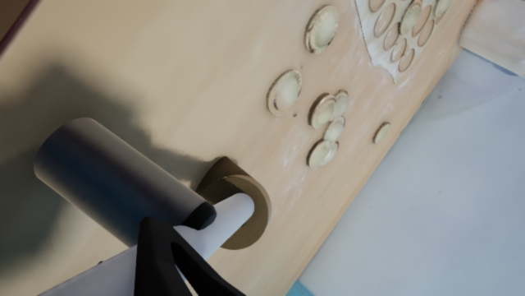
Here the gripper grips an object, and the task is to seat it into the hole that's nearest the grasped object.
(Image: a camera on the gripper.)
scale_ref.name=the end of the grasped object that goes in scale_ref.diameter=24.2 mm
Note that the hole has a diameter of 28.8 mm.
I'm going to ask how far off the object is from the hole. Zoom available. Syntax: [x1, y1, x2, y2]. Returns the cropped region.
[200, 150, 300, 250]
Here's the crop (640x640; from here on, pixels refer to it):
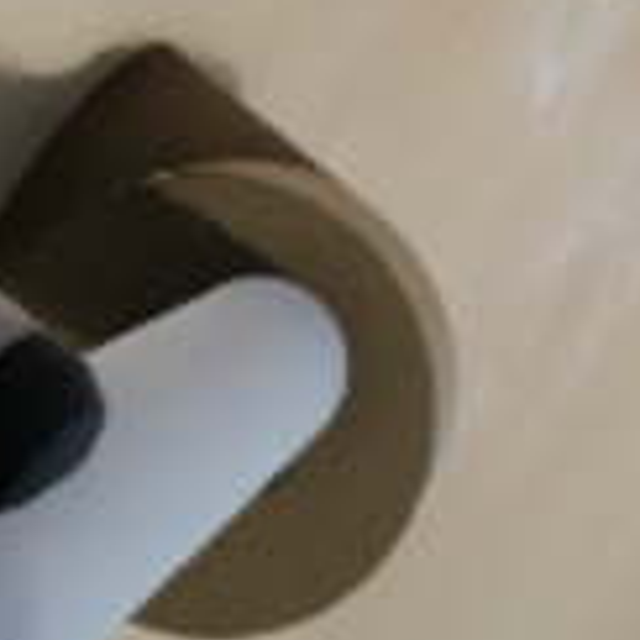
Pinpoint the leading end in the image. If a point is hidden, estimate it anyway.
(261, 364)
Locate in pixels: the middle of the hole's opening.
(205, 407)
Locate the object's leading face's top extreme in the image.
(261, 276)
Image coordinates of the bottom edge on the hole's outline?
(205, 510)
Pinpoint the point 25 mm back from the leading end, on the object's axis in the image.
(219, 394)
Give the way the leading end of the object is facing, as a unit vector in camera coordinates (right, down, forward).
[0.15, 0.01, 0.99]
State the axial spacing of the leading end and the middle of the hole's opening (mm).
2.9
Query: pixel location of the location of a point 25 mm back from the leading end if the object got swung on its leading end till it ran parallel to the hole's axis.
(218, 398)
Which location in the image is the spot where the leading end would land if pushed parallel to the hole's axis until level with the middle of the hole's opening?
(265, 361)
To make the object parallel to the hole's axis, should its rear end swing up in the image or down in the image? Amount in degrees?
1° down
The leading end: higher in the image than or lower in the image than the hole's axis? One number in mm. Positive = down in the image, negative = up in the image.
-6.7
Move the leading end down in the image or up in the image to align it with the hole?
down
